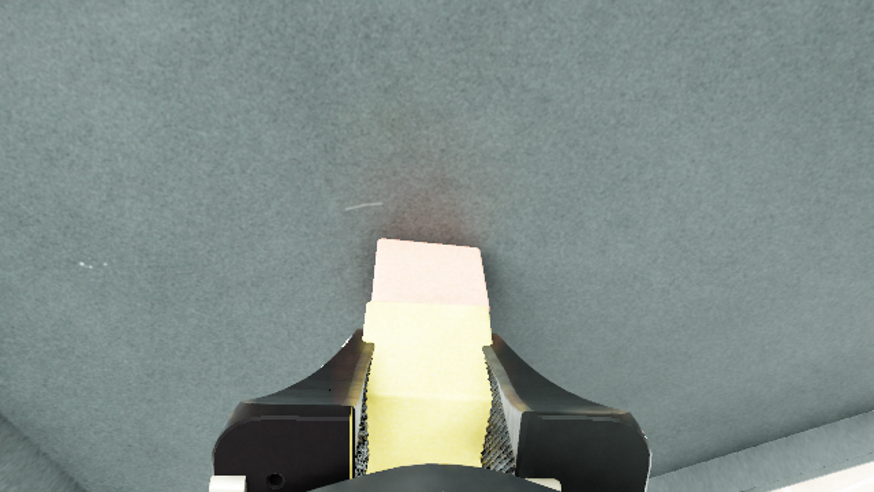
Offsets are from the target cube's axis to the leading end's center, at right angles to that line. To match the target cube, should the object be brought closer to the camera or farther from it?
Farther

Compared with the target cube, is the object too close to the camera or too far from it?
Too close

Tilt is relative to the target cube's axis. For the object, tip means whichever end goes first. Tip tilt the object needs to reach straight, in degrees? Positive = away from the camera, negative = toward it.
+6°

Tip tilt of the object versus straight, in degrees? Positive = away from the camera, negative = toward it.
-6°

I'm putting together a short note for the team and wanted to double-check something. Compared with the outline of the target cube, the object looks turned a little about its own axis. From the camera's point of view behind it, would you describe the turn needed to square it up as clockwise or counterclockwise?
Clockwise

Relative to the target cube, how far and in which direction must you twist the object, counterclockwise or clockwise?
Twist it 4° clockwise.

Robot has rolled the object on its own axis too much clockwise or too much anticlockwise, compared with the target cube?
anticlockwise
